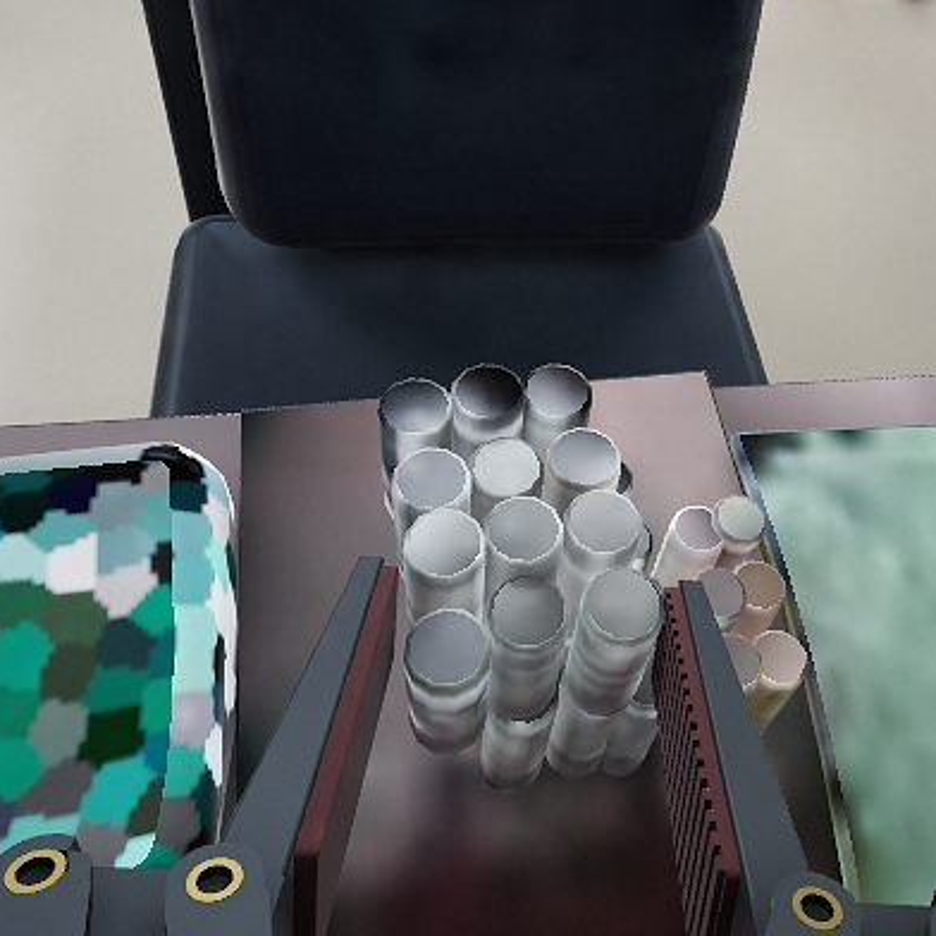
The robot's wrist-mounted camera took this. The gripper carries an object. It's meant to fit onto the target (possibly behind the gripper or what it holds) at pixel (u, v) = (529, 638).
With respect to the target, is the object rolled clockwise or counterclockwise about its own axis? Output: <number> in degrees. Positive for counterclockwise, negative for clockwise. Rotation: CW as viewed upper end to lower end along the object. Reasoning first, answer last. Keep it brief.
Across its lower end, its midline runs from (396, 606) to (611, 572)
Matched to the target, that would run from (396, 604) to (611, 574)
So it's rolled about 1° counterclockwise
So: 1
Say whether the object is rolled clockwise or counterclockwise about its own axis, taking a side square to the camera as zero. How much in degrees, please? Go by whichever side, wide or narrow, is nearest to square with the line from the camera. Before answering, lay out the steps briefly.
Across its lower end, its midline runs from (396, 606) to (611, 572)
Square to the camera, that would run from (397, 581) to (613, 597)
So it's rolled about 14° counterclockwise
So: Counterclockwise, 14°
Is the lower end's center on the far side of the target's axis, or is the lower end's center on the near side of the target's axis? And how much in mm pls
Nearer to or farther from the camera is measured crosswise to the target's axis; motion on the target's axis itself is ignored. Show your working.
Lower end at (506, 589), target at (529, 638)
Gap along the axis ≈ 48.2 mm
Pushed straight on, it lands at (495, 669)
Its miss has a component of 35.8 px to the near side
Scale that way ≈ 3.49 px/mm
Offset = 35.8 / 3.49 = 10.3 mm
So: Near side, 10.3 mm
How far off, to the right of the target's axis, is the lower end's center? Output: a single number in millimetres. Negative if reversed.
-7.7
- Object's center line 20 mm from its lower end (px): (510, 548)
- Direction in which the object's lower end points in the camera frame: [-0.12, 0.62, 0.77]
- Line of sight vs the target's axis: 24°
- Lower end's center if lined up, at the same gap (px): (545, 555)
